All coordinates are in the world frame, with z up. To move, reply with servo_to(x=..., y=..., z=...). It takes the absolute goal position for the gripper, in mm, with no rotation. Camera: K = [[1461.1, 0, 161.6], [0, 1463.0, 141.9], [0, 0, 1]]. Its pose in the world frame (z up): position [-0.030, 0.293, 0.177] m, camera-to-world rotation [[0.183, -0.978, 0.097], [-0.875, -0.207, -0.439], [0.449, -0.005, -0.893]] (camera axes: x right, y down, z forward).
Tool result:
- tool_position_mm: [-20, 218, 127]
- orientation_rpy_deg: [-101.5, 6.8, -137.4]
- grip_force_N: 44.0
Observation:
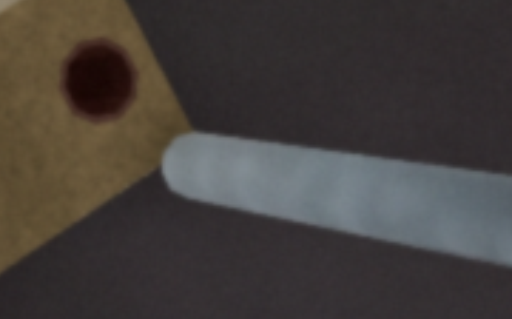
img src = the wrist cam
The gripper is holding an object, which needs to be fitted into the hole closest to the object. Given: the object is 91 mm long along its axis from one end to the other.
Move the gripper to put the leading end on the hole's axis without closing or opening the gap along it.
servo_to(x=-14, y=228, z=127)

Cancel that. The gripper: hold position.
servo_to(x=-20, y=218, z=127)
